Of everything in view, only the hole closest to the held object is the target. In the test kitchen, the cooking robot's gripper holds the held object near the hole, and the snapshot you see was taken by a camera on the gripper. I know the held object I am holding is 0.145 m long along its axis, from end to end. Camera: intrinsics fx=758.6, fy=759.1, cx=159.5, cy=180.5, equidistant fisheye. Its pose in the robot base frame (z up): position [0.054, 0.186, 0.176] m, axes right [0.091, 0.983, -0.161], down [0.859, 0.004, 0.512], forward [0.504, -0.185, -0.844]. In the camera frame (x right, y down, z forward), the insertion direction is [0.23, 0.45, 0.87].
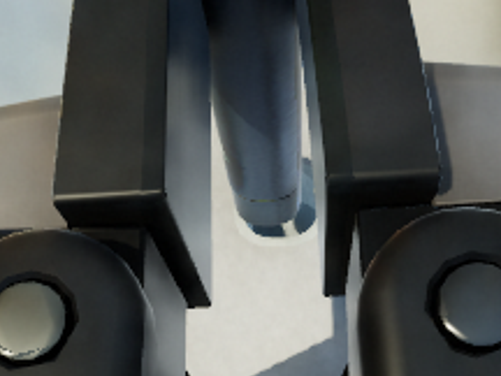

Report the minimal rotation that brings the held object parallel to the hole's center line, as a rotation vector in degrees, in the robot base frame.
[2, -3, 3]
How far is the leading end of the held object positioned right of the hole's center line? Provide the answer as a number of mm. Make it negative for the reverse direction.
-2
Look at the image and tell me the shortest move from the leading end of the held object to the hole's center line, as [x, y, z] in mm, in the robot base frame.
[-0.4, 1.7, -0.4]
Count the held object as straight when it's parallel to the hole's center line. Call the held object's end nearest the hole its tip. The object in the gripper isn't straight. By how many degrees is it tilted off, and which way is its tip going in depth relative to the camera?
3°, tip away from the camera
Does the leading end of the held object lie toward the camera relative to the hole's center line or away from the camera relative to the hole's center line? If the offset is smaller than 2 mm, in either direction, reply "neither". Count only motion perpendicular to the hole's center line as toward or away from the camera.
neither
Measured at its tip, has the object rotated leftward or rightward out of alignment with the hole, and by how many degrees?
Leftward, 3°
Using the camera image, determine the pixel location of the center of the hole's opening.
(280, 203)
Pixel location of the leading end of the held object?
(267, 197)
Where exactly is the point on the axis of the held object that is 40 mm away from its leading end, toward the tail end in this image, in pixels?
(252, 62)
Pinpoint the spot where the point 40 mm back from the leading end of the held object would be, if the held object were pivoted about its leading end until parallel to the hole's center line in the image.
(231, 50)
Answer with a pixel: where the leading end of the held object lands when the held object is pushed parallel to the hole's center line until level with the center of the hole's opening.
(269, 206)
